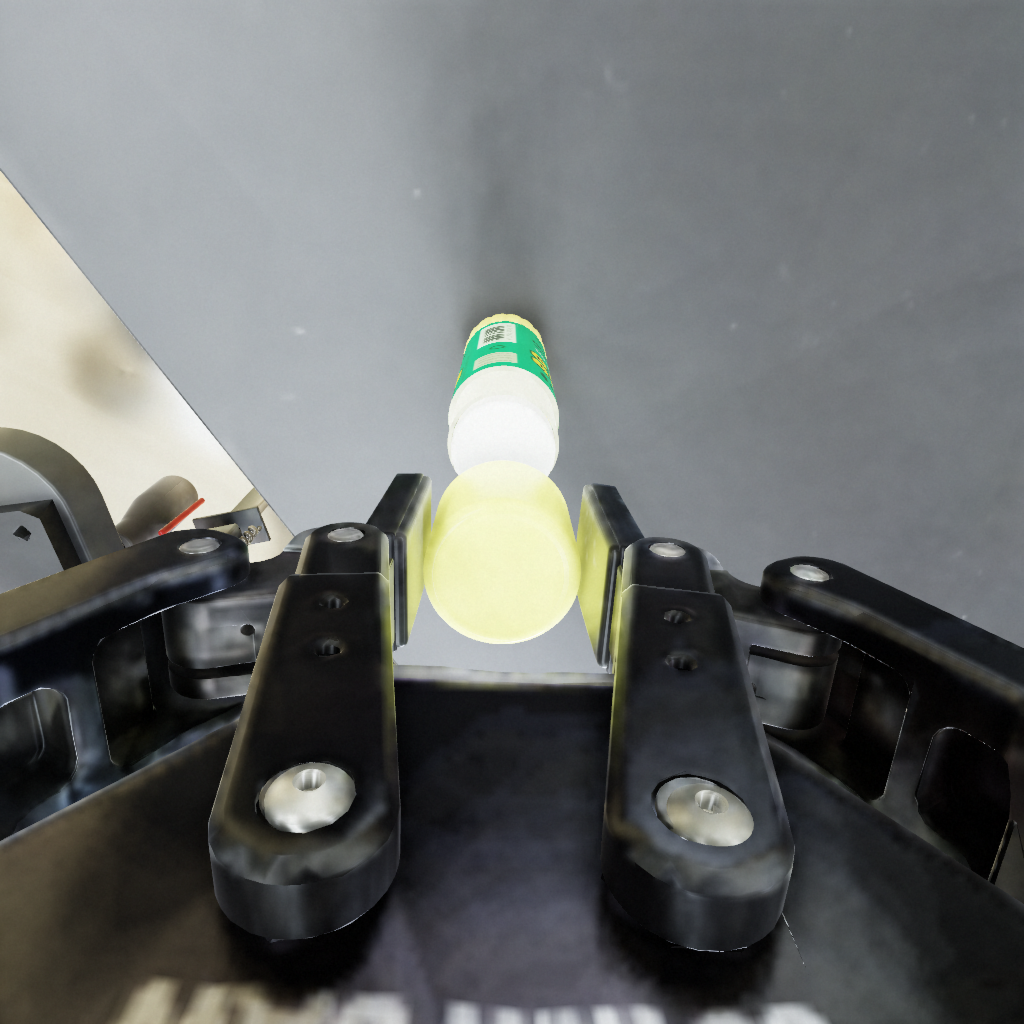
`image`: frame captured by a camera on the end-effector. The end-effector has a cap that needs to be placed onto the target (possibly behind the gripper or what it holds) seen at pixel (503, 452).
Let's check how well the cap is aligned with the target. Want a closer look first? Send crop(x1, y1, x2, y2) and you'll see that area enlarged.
crop(320, 260, 690, 630)
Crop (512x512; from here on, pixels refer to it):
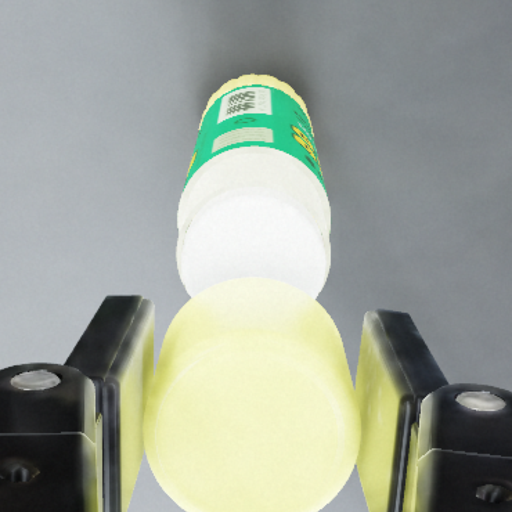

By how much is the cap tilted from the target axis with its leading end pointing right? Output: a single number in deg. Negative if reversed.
0

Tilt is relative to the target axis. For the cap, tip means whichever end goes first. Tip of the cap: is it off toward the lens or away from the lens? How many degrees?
Away from the lens, 6°

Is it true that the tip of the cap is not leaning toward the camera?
Yes

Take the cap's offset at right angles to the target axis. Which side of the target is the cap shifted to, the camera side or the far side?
The far side, 14 mm.

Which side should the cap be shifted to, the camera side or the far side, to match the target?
The camera side, 14 mm.

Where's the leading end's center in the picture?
(252, 366)

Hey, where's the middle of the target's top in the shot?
(253, 266)

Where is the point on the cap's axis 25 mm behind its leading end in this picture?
(252, 426)

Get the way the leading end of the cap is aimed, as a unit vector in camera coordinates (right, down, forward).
[-0.01, -0.33, 0.95]

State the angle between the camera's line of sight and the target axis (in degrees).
20°

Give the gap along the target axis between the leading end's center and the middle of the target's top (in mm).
10 mm

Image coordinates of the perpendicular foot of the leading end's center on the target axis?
(253, 287)

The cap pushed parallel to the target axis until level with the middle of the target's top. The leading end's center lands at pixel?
(253, 342)
